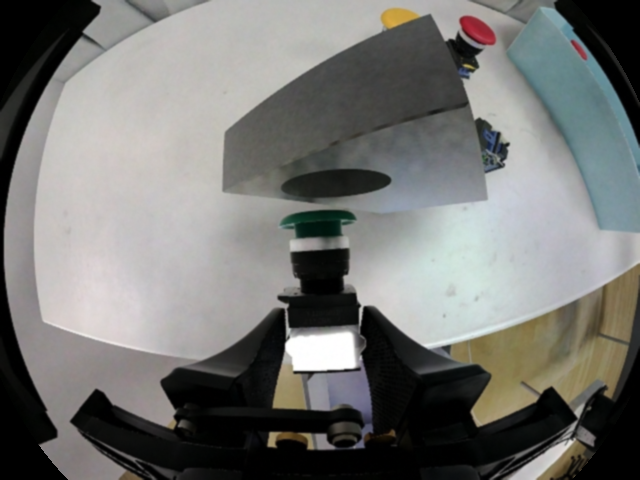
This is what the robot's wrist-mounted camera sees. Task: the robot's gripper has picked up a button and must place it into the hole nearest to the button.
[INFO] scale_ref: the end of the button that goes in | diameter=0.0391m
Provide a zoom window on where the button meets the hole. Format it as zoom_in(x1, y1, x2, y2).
zoom_in(200, 160, 460, 420)
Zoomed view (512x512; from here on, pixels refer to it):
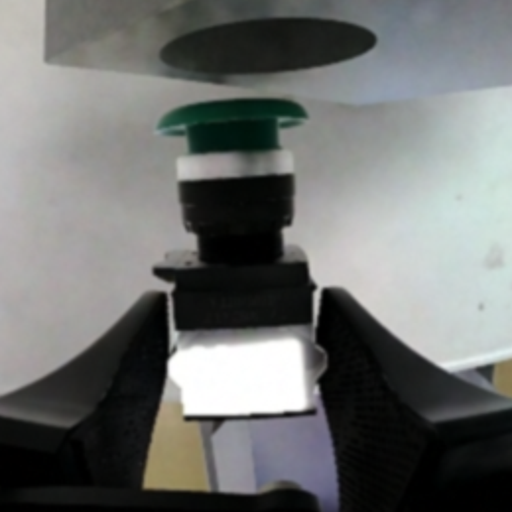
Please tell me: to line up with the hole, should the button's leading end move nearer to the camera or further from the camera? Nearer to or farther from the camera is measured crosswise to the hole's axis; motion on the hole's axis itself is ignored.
Nearer
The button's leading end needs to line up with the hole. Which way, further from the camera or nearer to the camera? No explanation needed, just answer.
Nearer
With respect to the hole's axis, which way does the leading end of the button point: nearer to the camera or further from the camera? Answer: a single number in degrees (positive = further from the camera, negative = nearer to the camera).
+0.4
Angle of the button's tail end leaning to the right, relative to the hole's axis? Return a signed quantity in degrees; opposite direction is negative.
-0.3
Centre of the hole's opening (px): (268, 51)
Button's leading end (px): (232, 105)
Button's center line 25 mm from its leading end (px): (238, 205)
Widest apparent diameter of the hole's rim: 218 px
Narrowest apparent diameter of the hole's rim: 55 px
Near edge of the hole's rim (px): (272, 18)
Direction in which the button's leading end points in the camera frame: [-0.06, -1.00, 0.03]
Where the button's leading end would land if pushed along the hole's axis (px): (230, 78)
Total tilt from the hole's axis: 0.5°
